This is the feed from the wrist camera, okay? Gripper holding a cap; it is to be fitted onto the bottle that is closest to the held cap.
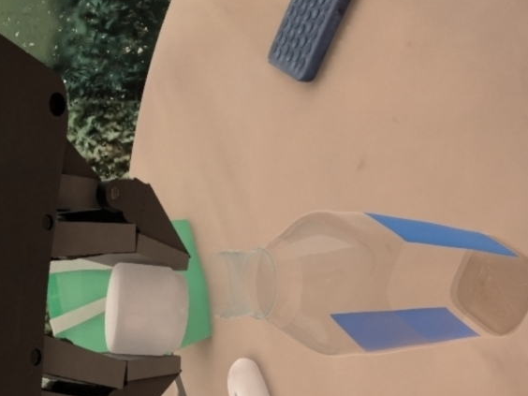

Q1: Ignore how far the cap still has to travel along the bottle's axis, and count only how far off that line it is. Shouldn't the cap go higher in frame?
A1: Yes
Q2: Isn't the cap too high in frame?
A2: No
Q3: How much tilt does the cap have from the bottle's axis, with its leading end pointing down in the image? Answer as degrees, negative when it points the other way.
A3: 8
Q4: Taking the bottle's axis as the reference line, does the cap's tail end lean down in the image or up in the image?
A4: Up
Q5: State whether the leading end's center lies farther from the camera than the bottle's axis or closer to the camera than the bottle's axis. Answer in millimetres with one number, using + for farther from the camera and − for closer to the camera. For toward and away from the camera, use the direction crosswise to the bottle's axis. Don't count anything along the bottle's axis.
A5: 0.3
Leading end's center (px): [176, 312]
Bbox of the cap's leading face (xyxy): [165, 272, 189, 351]
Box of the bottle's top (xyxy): [207, 249, 235, 319]
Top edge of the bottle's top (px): [219, 249]
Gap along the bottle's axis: 18.5 mm
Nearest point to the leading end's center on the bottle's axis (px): [175, 286]
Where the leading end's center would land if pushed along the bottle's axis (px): [221, 308]
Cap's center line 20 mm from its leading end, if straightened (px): [123, 316]
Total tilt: 8 degrees
